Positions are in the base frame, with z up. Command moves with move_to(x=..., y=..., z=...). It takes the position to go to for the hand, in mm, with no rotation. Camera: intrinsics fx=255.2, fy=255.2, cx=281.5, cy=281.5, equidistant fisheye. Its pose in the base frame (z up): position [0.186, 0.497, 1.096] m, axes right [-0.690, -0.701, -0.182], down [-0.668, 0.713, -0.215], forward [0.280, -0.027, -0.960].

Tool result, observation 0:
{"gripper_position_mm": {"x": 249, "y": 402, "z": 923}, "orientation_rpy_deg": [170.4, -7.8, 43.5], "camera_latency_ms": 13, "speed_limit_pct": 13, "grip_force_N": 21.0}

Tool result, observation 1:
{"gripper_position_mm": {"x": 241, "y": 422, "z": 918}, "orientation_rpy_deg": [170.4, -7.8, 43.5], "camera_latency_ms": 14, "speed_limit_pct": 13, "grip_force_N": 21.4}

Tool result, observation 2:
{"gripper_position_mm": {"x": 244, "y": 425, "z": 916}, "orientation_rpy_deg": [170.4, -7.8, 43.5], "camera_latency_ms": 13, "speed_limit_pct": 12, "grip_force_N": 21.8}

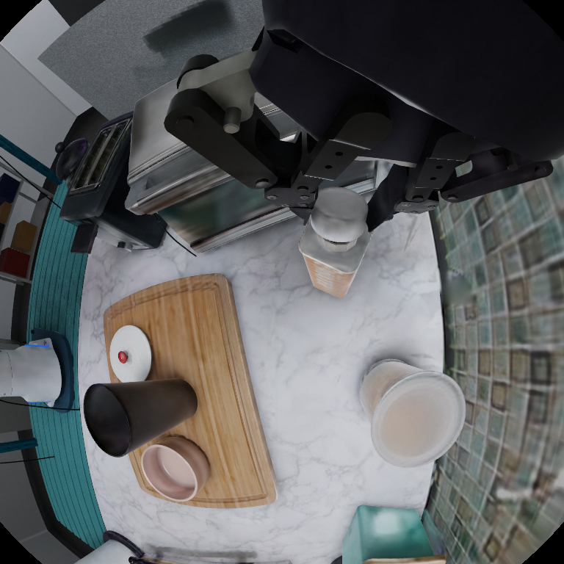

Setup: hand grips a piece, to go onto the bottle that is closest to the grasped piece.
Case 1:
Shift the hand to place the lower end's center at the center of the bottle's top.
move_to(x=247, y=419, z=899)
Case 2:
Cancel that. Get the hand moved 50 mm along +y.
move_to(x=244, y=475, z=916)
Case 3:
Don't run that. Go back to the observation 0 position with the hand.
move_to(x=249, y=402, z=923)
